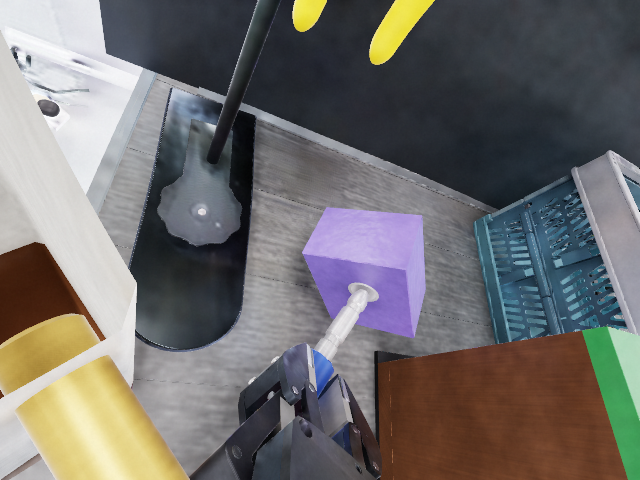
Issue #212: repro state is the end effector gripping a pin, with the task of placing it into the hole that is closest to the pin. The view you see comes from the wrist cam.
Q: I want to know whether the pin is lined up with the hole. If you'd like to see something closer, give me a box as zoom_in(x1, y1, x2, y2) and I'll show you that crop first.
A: zoom_in(290, 250, 400, 360)
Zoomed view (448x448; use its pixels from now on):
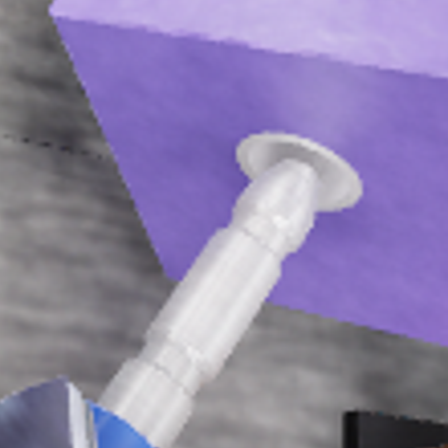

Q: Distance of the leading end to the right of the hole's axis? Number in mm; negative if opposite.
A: +0.6

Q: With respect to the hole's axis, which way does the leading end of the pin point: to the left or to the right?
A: right
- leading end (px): (301, 173)
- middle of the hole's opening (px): (298, 172)
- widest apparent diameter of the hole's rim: 106 px
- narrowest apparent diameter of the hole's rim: 52 px
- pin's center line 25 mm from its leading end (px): (223, 289)
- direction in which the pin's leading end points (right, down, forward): [0.55, -0.63, 0.54]
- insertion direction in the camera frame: [0.38, -0.73, 0.57]
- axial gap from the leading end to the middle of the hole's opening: 2.3 mm
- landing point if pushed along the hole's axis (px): (305, 162)
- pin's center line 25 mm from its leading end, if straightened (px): (252, 306)
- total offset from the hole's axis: 4.2 mm
